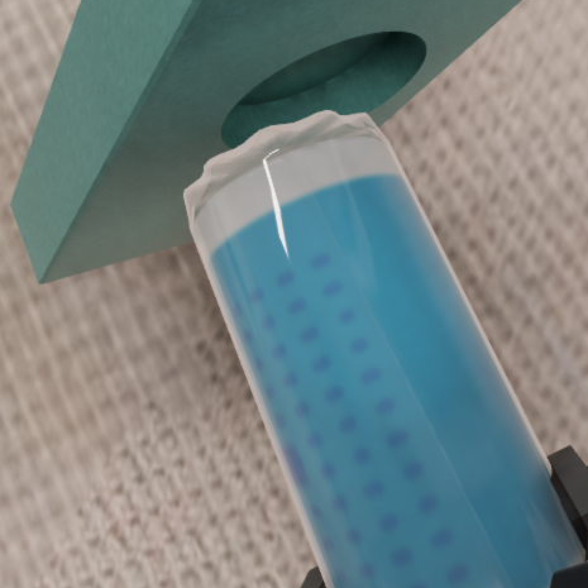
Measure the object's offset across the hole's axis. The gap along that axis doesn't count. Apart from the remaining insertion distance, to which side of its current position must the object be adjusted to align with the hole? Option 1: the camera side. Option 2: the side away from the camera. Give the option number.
1

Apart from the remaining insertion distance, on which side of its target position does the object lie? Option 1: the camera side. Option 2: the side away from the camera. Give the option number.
2

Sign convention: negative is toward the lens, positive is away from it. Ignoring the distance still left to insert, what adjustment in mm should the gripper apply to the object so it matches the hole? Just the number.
-4.9

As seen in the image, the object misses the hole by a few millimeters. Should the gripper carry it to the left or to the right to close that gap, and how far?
To the right, 14.7 mm

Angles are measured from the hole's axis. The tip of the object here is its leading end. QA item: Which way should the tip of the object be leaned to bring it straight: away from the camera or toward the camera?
The tip should be leaned 4.9° toward the camera.

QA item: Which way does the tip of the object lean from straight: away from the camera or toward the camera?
The tip leans 4.9° away from the camera.

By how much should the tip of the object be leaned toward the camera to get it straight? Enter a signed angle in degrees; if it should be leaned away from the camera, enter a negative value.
4.9°
